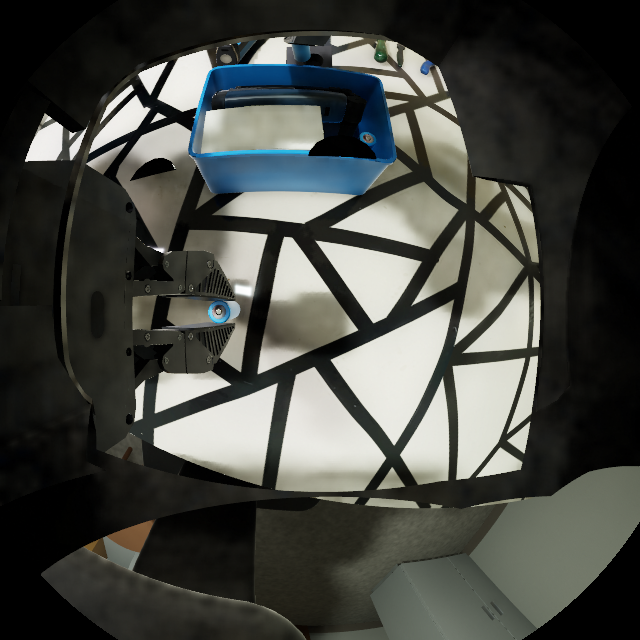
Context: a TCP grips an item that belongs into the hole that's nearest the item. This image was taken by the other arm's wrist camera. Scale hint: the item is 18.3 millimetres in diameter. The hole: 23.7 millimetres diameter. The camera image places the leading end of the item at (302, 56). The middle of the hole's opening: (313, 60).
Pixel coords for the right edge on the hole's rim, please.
(323, 60)
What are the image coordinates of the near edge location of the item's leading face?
(302, 62)
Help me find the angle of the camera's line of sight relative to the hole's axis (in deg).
31°
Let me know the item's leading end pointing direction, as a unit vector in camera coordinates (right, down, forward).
[0.01, -0.50, 0.86]
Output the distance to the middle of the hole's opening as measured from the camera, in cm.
36.1 cm
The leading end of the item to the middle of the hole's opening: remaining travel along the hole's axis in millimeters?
Can't tell exactly at this size: roughly 0 to 19 mm. A closer look would settle it.
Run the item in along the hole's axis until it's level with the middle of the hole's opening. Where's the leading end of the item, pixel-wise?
(303, 61)
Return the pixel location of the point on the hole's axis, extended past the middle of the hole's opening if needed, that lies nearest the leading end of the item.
(313, 55)
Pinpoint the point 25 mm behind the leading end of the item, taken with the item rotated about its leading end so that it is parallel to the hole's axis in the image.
(301, 45)
